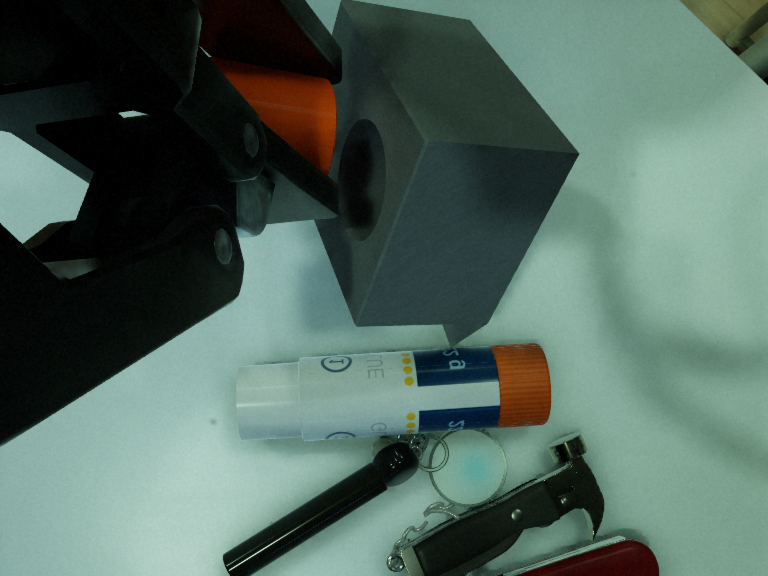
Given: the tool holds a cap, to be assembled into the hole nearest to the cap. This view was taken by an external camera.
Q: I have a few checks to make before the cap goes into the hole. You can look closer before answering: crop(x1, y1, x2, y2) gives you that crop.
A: crop(150, 0, 510, 360)
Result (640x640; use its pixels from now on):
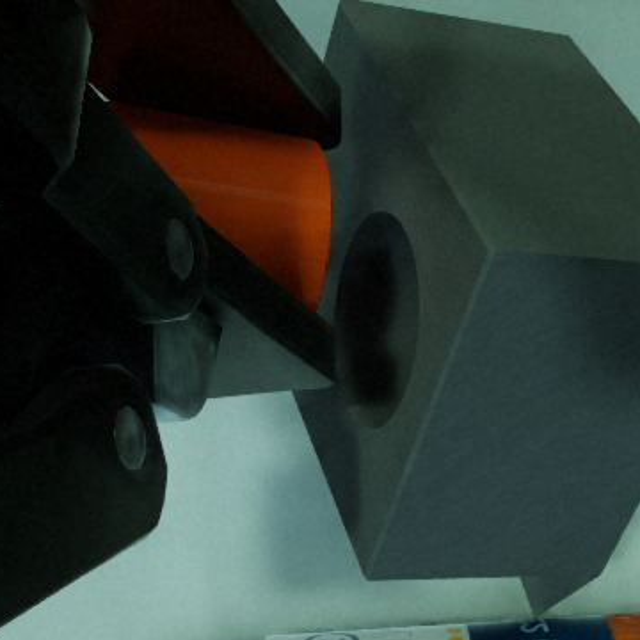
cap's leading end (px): (294, 253)
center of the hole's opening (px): (373, 321)
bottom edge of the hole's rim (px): (366, 428)
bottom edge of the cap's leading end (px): (279, 365)
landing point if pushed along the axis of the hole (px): (395, 262)
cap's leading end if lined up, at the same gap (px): (275, 315)
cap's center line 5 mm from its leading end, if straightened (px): (254, 250)

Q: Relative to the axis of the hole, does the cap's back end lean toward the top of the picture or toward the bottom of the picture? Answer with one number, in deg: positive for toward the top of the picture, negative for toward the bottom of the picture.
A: +4

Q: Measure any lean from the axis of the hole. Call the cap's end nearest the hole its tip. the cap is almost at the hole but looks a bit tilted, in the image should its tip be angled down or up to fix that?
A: its tip should be angled up.

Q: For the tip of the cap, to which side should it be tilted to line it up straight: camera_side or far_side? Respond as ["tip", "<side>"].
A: ["tip", "far_side"]

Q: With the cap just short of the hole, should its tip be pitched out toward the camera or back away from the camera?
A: Back away from the camera

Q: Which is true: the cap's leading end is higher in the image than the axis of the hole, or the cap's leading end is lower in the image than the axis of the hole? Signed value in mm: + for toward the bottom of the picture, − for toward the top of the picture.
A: -7.6

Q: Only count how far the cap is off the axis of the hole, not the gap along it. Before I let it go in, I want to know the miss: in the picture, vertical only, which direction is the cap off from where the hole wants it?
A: Up

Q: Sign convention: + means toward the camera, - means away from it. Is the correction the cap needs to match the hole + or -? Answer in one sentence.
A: The correction is -.

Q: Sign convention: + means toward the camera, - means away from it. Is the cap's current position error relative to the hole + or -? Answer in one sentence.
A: The error is +.
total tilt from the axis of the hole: 5°
